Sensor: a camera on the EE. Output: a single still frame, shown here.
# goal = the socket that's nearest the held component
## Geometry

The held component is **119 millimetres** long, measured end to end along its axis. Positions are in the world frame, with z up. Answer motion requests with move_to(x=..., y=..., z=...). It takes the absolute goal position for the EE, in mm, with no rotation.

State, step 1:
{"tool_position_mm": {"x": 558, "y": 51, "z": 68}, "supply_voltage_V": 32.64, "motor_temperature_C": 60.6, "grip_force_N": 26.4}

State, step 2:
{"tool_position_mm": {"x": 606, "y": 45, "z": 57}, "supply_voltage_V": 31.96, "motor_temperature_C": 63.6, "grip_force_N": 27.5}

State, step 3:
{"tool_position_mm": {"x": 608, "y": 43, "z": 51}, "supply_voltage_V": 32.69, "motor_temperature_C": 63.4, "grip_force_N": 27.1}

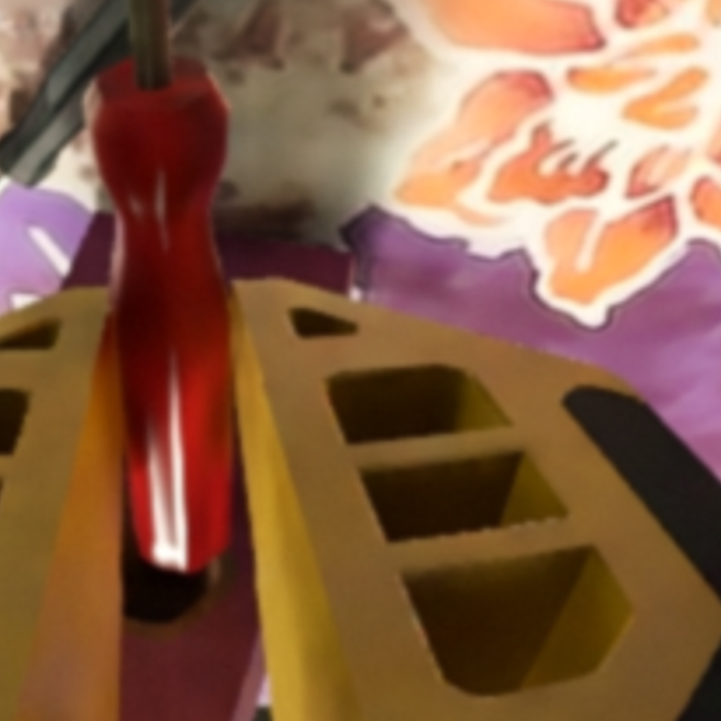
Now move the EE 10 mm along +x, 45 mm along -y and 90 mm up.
move_to(x=618, y=-2, z=141)
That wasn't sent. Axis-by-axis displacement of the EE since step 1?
{"x": 50, "y": -8, "z": -17}
